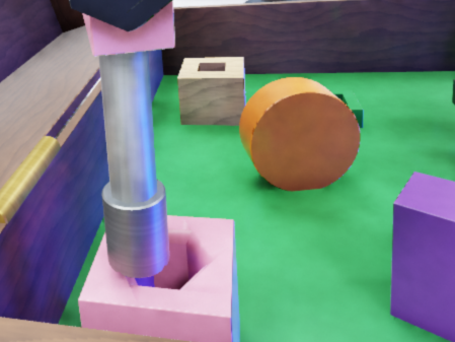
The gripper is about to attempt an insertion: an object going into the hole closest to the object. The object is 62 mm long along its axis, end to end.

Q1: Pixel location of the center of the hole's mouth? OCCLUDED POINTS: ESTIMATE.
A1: (162, 255)
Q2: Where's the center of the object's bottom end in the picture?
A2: (138, 257)
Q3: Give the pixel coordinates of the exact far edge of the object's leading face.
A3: (137, 237)
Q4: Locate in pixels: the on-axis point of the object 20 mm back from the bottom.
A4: (131, 159)
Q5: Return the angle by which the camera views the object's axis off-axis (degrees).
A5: 52°
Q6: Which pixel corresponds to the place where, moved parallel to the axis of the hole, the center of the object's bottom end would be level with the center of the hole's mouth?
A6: (139, 266)
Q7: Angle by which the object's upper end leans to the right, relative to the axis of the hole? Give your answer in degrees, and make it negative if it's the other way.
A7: 1
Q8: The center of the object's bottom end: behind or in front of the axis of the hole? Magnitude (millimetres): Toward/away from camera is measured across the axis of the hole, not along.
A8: in front, 2 mm
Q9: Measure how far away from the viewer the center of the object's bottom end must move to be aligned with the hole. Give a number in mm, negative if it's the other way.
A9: 2
